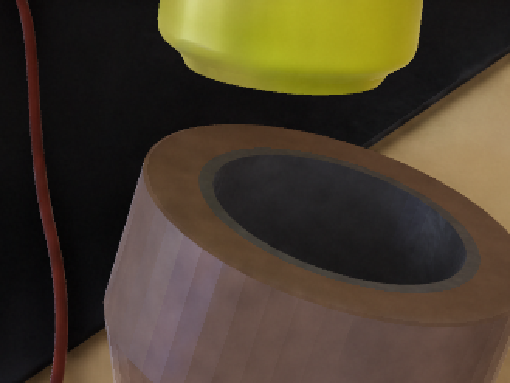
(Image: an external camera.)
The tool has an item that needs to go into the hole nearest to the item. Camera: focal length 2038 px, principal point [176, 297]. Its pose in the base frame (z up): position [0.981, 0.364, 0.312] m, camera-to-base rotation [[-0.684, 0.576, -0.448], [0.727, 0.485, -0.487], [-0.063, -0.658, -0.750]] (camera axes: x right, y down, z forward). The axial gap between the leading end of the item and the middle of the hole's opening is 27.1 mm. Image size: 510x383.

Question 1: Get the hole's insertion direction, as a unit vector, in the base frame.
[0.47, 0.00, -0.88]
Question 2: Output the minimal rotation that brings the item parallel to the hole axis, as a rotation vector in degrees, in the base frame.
[-11, 1, -6]
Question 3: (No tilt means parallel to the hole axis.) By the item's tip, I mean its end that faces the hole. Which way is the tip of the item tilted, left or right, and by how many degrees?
Right, 10 degrees
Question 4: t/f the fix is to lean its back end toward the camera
true
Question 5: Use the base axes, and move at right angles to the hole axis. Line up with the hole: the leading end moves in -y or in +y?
+y
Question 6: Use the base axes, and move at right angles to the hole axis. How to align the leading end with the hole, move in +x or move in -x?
-x
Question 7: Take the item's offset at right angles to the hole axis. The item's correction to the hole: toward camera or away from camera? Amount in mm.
Toward camera, 13 mm.
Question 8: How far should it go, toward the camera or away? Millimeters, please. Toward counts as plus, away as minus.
+13 mm
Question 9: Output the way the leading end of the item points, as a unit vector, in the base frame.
[0.47, 0.22, -0.85]
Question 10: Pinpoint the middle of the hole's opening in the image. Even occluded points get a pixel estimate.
[340, 216]
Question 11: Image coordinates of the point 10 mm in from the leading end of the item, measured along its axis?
[286, 33]
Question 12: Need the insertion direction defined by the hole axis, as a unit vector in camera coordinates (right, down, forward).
[-0.27, 0.85, 0.45]
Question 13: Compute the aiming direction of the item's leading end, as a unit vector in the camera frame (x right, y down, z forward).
[-0.11, 0.94, 0.32]
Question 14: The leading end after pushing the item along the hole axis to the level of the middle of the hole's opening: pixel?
[251, 166]
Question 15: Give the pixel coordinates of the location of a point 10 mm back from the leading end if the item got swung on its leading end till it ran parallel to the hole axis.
[293, 36]
